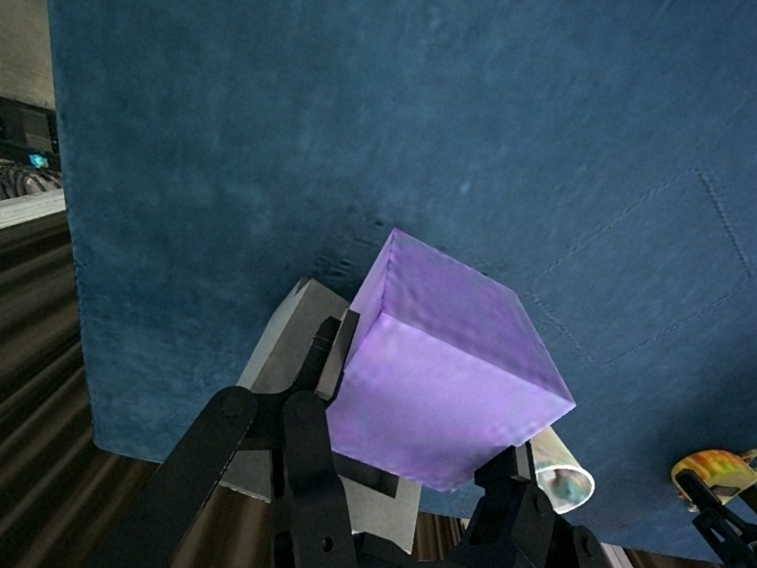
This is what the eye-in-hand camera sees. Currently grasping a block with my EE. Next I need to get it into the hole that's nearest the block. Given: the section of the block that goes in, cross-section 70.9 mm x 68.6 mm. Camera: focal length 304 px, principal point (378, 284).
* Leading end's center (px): (384, 400)
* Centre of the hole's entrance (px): (360, 405)
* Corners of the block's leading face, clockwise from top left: (336, 329), (438, 375), (448, 496), (298, 438)
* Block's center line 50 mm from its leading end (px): (436, 336)
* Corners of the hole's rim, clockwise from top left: (331, 323), (418, 378), (395, 499), (275, 447)
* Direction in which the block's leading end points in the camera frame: [-0.45, 0.74, 0.50]
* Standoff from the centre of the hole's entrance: 24 mm
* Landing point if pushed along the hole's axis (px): (359, 405)
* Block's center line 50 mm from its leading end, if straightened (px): (457, 382)
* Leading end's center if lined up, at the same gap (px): (385, 400)
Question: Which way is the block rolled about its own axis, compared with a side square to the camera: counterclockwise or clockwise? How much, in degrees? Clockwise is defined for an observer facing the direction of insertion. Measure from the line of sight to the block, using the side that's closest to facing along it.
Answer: Counterclockwise, 27°
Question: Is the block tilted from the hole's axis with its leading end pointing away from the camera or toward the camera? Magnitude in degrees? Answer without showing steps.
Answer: Toward, 1°
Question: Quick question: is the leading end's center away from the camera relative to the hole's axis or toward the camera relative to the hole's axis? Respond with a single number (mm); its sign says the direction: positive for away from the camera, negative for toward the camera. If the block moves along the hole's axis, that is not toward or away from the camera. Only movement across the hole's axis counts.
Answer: -1
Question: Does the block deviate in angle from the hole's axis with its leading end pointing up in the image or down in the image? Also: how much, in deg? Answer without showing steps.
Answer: Down, 24°
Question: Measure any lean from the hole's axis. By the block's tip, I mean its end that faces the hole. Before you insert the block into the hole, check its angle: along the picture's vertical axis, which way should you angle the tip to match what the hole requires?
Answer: Up
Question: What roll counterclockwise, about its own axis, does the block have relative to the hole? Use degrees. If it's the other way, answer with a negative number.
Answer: -1
